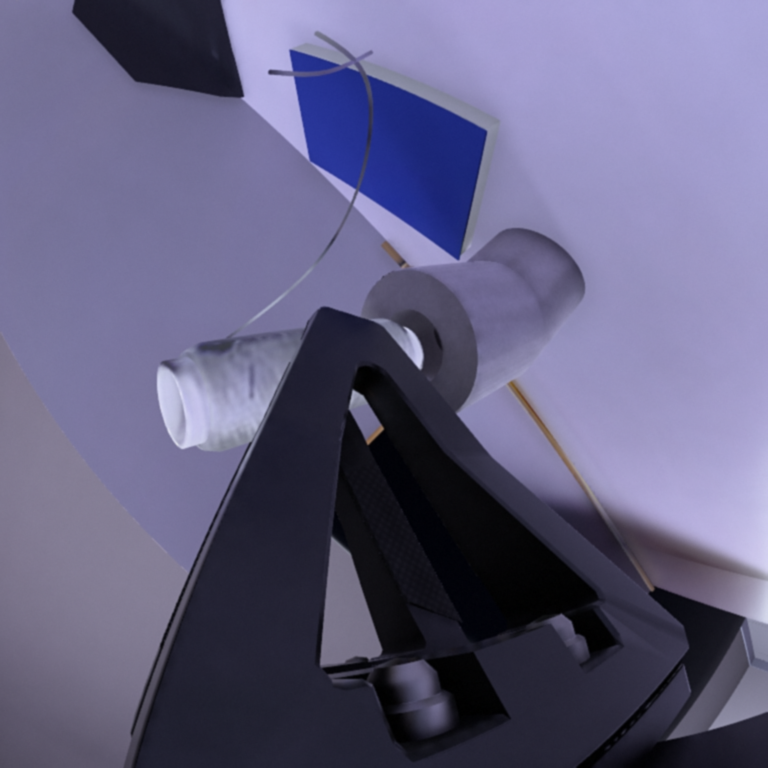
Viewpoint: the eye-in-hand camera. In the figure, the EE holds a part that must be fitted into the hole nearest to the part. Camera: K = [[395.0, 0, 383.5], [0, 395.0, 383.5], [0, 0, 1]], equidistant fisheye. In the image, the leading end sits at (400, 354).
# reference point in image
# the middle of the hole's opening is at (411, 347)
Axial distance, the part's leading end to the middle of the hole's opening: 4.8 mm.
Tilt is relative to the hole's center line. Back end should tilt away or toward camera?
away
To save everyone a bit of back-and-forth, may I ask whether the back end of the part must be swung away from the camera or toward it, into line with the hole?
Away
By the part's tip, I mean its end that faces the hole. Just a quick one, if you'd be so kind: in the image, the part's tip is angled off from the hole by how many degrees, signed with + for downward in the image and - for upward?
+4°
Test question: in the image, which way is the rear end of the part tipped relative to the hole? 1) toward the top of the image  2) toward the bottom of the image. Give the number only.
1
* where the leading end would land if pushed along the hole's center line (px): (412, 350)
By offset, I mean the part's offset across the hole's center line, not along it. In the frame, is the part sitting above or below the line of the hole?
Below
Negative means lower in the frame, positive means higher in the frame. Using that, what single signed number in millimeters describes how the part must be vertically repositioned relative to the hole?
+1 mm
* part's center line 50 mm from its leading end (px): (213, 396)
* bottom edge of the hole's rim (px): (423, 384)
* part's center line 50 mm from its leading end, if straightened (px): (210, 421)
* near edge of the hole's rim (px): (440, 337)
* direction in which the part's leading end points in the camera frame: [0.66, -0.19, 0.73]
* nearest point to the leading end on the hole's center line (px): (398, 351)
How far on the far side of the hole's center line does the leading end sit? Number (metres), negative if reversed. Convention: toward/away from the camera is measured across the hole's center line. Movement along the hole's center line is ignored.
0.000
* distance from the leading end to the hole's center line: 0.001 m
